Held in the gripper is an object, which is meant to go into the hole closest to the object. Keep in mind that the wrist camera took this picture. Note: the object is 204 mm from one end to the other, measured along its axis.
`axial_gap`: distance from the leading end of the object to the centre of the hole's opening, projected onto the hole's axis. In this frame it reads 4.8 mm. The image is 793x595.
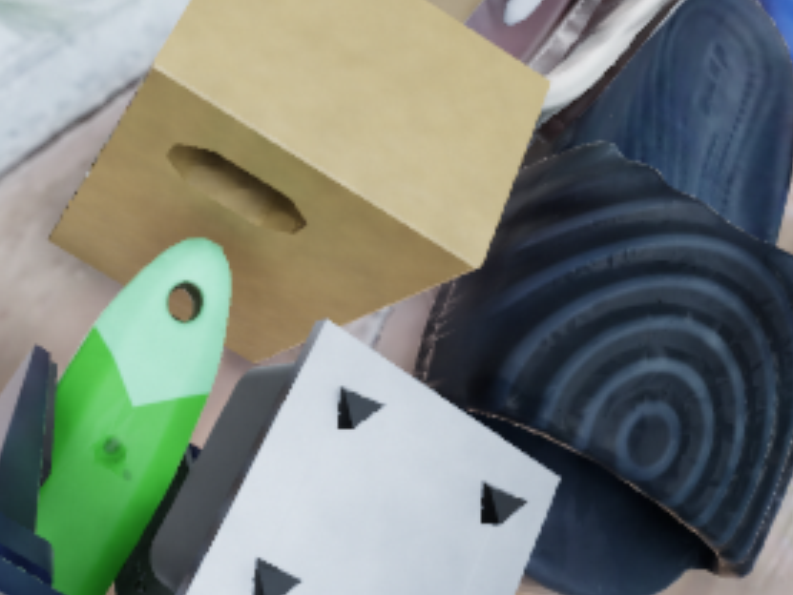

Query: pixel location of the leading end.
[210, 243]

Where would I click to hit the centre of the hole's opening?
[235, 189]

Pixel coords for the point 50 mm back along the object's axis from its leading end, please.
[98, 460]

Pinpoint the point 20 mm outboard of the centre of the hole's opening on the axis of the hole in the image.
[191, 275]

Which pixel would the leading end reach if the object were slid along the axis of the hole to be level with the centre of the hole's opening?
[220, 225]

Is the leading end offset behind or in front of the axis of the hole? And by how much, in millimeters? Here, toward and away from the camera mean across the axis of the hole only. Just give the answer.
behind, 17.2 mm

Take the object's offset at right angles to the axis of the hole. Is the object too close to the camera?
No.

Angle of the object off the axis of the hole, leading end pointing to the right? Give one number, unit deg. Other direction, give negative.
0
